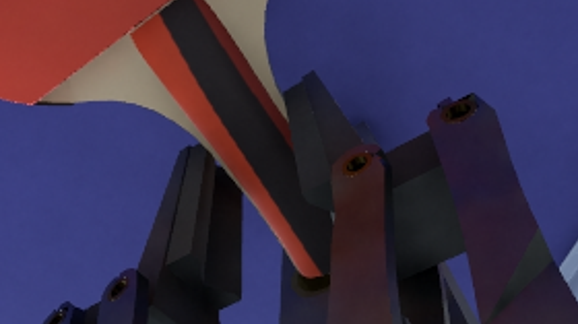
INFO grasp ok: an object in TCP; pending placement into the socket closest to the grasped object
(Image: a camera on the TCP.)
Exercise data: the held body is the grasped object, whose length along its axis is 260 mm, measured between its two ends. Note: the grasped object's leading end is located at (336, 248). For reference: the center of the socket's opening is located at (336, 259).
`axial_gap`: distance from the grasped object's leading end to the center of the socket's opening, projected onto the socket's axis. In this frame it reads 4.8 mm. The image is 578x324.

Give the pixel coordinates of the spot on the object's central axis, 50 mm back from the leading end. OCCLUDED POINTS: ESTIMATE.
(265, 151)
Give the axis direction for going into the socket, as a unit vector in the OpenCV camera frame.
[0.57, 0.74, 0.34]
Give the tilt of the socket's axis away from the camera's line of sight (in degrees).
56.2°
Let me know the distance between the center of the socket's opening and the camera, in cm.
16.6 cm
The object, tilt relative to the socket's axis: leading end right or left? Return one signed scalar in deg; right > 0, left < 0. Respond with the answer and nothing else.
-1.3
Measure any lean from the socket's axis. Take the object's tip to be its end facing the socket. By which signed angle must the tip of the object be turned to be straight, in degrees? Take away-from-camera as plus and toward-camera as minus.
-4.3°
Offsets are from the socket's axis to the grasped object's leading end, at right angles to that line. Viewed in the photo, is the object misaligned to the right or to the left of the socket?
Right
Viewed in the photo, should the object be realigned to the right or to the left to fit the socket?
Left
